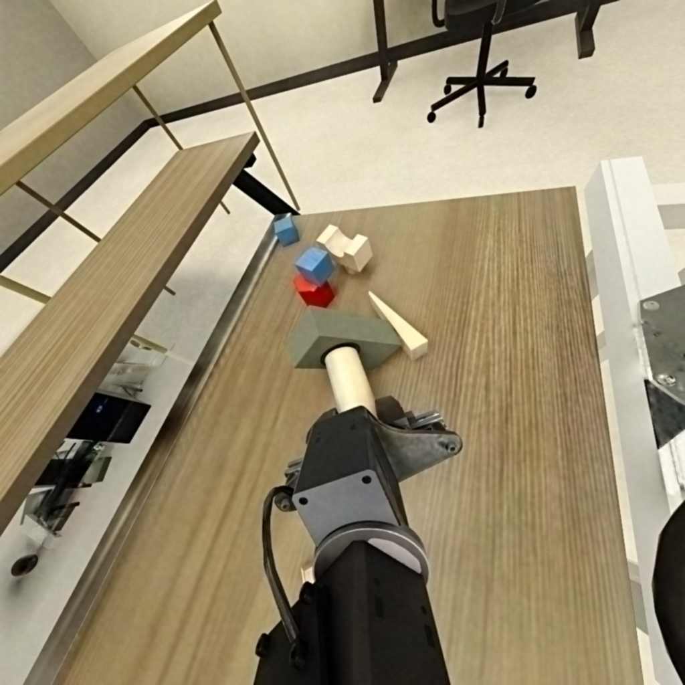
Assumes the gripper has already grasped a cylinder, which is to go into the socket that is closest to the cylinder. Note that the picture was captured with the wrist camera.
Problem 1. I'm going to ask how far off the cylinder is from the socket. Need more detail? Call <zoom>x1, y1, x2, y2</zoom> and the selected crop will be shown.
<zoom>270, 290, 380, 400</zoom>
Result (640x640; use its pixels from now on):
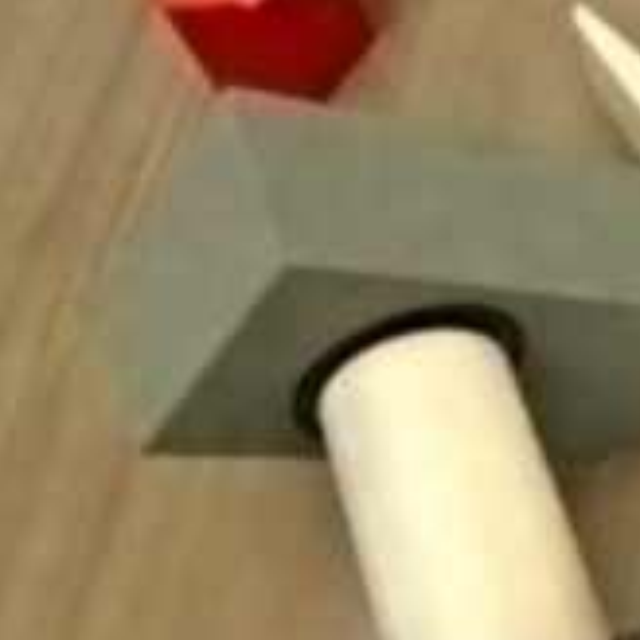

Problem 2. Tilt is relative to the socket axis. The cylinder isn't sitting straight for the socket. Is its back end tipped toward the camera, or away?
Toward

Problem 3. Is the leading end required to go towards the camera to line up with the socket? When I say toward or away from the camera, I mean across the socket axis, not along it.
no

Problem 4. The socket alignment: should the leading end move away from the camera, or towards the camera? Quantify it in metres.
0.0032 m away
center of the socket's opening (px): [411, 378]
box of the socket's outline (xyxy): [315, 319, 503, 432]
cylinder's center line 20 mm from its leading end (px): [449, 499]
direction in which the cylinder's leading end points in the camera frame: [-0.26, -0.80, 0.54]
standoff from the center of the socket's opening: 0.0028 m
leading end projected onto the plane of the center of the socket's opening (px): [407, 369]
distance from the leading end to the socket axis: 0.0032 m
